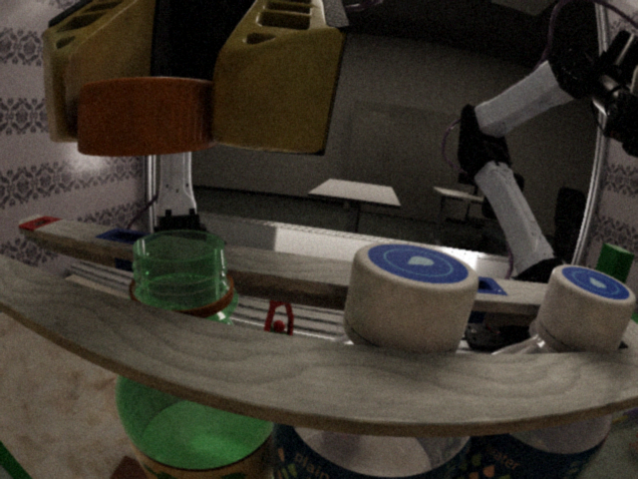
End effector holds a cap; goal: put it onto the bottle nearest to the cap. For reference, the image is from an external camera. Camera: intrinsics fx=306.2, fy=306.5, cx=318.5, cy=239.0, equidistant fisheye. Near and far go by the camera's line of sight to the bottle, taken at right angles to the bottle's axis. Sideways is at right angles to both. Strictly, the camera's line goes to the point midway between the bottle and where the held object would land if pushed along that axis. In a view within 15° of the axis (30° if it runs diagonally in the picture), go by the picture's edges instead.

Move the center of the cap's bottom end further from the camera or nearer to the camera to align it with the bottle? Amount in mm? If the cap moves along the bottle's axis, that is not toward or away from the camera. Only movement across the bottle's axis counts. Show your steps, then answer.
Bottom at [147, 143], bottle at [178, 243]
Gap along the axis ≈ 25.8 mm
Pushed straight on, it lands at [151, 261]
Its miss has a component of 16.1 px nearer to the camera
Scale that way ≈ 1.43 px/mm
Offset = 16.1 / 1.43 = 11.3 mm
Final answer: 11.3 mm further

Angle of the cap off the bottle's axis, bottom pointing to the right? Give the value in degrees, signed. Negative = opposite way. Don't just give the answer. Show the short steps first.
Bottom at [147, 143]
10 mm back along its center line: [149, 95]
If it were straight, that would be at [151, 95]
The difference has a component of 0.9 px to the left
At about 4.72 px/mm, that's 0.9 / 4.72 = 0.2 mm
Its top leans asin(0.2 / 10) = 1° that way, so its bottom points to the right
Final answer: +1

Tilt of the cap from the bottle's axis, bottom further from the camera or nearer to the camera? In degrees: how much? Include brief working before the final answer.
If it were straight, the cap would be seen about 89° from end-on
It's seen about 82° from end-on
Its top leans 89 - 82 = 7° nearer to the camera, so its bottom points further from the camera
Final answer: 7° further
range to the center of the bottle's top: 8.3 cm
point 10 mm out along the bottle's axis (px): [177, 205]
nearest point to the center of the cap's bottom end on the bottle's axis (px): [178, 142]
